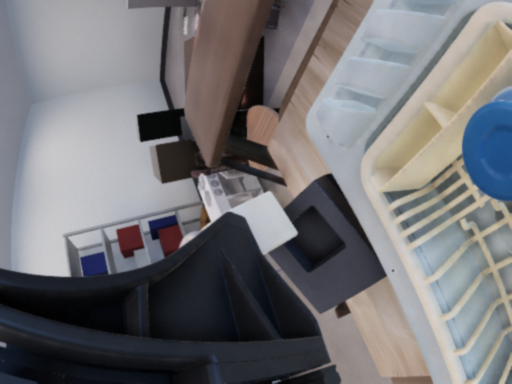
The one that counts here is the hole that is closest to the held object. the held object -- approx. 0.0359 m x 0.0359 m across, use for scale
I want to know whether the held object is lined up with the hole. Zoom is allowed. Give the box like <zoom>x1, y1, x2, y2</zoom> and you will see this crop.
<zoom>180, 120, 400, 340</zoom>
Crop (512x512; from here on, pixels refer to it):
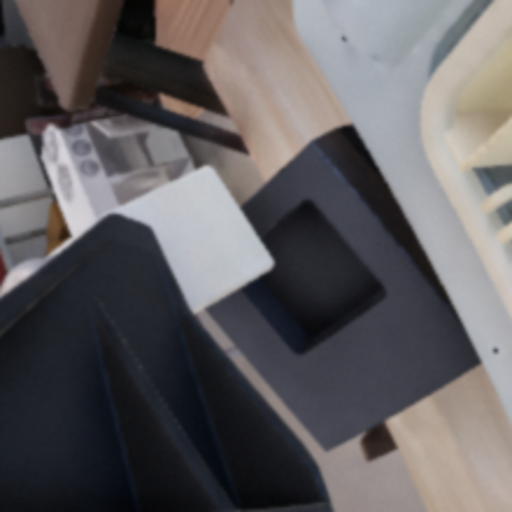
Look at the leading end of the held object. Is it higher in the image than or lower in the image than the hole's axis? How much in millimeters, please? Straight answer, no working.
Higher, 14.6 mm
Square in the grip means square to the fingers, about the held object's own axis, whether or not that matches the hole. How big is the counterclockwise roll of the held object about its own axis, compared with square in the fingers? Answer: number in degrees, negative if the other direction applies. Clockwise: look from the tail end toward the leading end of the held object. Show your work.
Across its leading end, its midline runs from [169, 193] to [231, 292]
Square in the fingers, that would run from [165, 196] to [236, 288]
So it's rolled about 7° clockwise
Final answer: -7
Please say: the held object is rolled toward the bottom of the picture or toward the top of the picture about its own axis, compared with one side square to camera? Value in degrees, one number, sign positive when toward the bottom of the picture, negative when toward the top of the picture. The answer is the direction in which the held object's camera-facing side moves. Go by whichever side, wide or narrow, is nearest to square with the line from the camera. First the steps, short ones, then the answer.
Across its leading end, its midline runs from [169, 193] to [231, 292]
Square to the camera, that would run from [173, 190] to [228, 294]
So it's rolled about 5° toward the top of the picture
Final answer: -5
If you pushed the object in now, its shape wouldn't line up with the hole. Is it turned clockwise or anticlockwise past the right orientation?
It's turned clockwise past it.
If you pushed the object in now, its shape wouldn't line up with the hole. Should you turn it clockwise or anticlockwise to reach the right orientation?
Turn it anticlockwise.
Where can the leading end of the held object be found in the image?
[200, 242]
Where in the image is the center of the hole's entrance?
[303, 281]
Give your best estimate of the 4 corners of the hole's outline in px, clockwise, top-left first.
[222, 267], [307, 195], [390, 294], [298, 358]
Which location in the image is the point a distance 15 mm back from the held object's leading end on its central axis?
[176, 255]
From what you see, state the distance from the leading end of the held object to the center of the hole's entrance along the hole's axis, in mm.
18.6 mm
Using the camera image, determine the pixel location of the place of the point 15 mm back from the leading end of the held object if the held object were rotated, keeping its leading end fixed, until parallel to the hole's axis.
[176, 258]
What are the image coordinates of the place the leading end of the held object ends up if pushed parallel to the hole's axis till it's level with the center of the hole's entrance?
[226, 225]
